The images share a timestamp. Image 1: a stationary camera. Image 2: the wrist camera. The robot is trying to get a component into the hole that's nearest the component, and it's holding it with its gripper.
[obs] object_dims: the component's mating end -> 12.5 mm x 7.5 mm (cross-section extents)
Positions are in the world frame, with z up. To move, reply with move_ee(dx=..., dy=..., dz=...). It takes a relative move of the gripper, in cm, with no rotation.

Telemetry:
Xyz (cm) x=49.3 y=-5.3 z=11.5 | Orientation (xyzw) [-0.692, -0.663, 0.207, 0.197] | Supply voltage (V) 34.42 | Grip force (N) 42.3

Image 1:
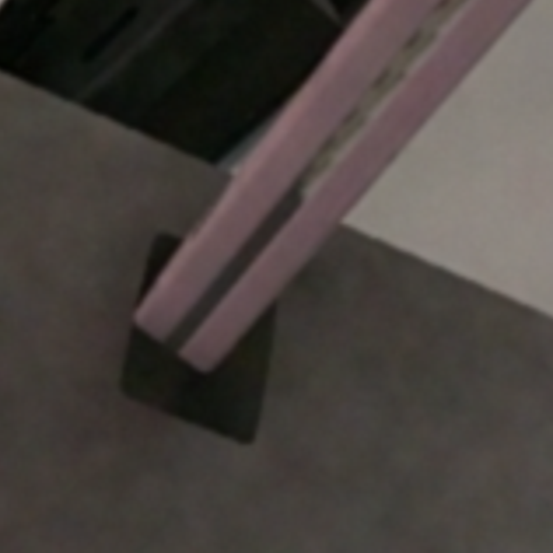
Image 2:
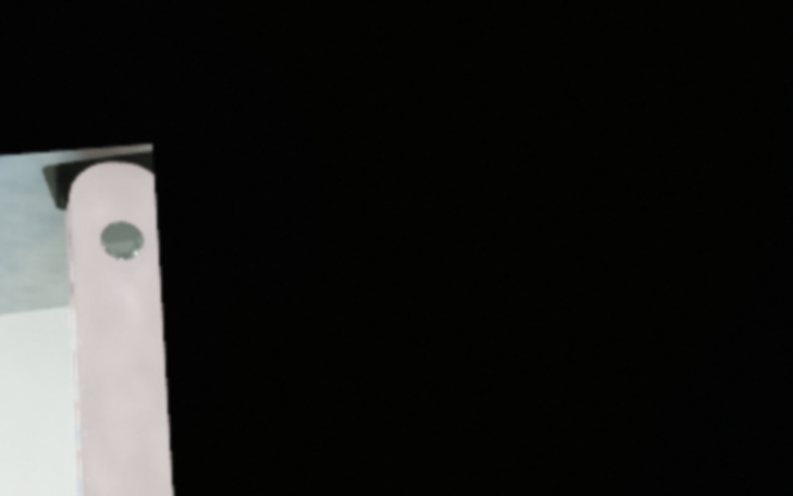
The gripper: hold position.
move_ee(dx=0.0, dy=0.0, dz=0.0)
